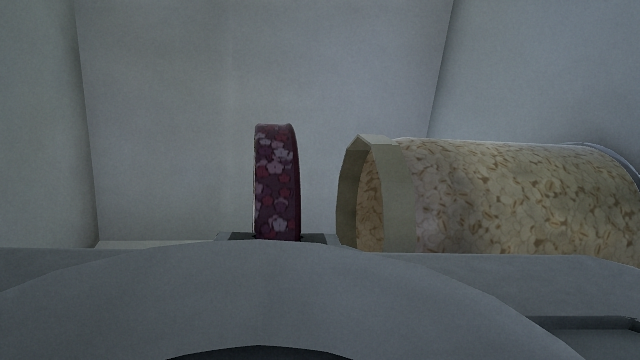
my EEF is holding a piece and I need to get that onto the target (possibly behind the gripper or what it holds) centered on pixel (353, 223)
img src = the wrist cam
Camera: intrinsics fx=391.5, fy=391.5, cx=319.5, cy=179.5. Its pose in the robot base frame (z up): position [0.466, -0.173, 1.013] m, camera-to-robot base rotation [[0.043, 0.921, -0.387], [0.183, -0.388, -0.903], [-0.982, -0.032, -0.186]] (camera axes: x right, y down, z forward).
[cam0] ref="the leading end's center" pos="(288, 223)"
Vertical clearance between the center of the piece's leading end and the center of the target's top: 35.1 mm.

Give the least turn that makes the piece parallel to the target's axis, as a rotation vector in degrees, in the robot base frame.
[-1, -1, 0]
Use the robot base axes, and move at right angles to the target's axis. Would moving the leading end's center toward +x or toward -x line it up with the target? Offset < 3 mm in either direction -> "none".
none
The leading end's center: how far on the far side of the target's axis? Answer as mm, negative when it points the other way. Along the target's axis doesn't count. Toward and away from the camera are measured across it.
0.3
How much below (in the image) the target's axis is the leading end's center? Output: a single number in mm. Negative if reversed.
0.5
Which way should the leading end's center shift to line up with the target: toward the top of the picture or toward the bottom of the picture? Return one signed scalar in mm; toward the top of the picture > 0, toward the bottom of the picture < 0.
0.5
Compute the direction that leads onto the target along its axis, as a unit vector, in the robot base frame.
[0.00, 0.00, -1.00]
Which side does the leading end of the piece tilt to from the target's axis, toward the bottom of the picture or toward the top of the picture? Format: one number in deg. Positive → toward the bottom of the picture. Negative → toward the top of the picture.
-0.8
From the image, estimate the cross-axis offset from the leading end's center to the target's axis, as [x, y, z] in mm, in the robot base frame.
[-0.4, 0.4, 0.0]
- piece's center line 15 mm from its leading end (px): (259, 223)
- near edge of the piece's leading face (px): (301, 223)
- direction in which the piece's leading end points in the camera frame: [0.98, 0.02, 0.18]
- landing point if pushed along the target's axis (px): (353, 224)
